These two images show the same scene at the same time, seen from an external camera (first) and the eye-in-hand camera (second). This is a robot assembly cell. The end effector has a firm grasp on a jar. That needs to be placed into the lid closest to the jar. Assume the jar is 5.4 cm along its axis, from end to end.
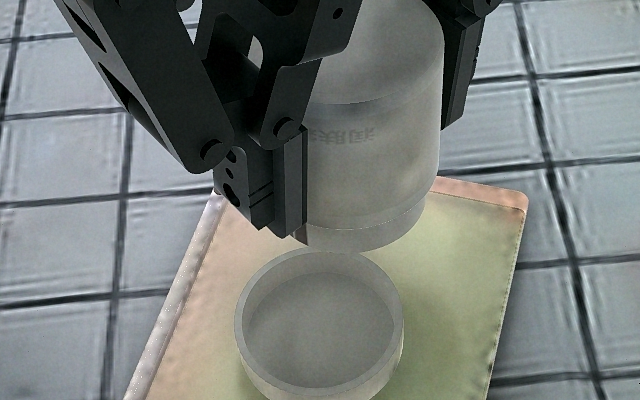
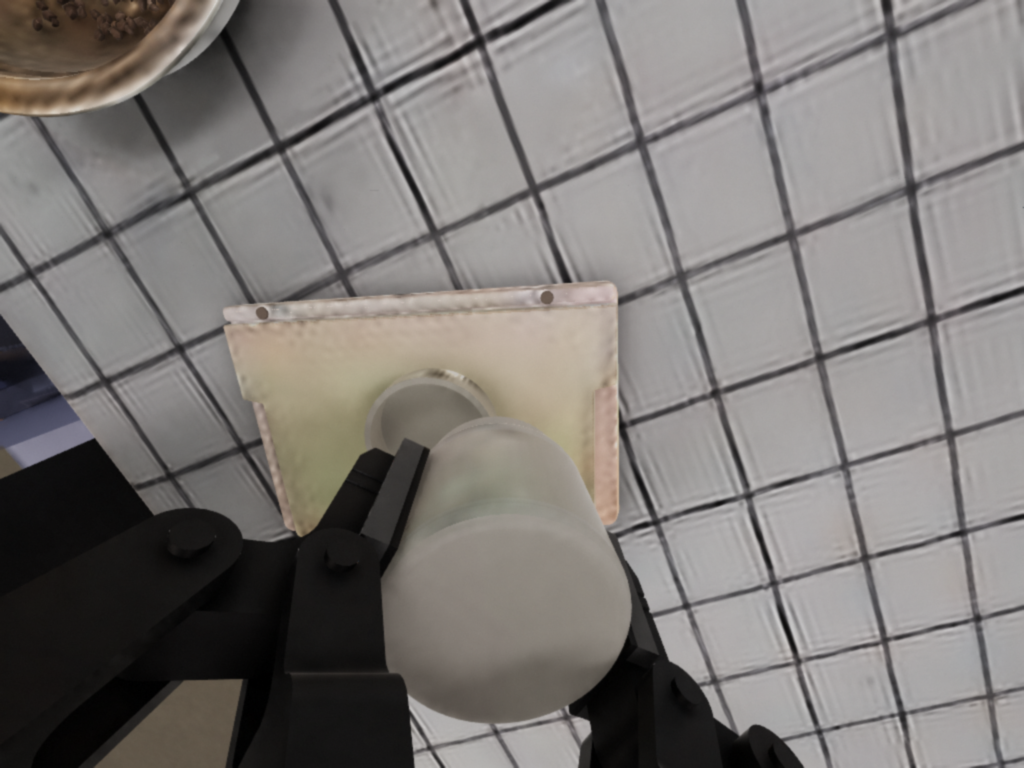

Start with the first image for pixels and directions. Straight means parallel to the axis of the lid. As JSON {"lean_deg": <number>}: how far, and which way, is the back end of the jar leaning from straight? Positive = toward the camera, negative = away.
{"lean_deg": -7}

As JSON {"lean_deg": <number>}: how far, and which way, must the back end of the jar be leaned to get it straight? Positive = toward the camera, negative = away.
{"lean_deg": 7}

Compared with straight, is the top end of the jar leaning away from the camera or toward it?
Away

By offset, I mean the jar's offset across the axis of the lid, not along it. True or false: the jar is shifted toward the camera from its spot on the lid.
False

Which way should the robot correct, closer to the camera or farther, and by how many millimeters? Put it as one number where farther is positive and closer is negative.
-22.6 mm

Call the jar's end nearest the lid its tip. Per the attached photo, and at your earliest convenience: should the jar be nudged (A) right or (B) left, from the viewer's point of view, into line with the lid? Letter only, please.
B
